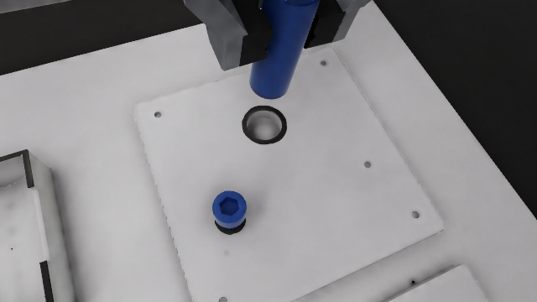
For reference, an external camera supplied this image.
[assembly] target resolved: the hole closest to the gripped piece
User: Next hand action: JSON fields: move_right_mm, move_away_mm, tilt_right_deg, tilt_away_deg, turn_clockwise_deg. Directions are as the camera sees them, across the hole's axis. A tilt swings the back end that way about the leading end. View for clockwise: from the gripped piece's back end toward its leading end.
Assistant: {"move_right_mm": 0.0, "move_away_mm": -0.2, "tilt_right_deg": -5, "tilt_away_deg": 3, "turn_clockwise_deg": 0}
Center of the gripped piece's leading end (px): (269,82)
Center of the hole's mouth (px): (264,124)
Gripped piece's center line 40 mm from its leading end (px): (288,9)
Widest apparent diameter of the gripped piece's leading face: 40 px
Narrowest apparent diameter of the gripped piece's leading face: 34 px
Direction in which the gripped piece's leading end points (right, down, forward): [-0.14, 0.38, 0.91]
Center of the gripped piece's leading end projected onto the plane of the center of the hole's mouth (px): (264,124)
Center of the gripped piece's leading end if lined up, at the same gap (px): (269,83)
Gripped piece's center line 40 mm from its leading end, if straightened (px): (278,2)
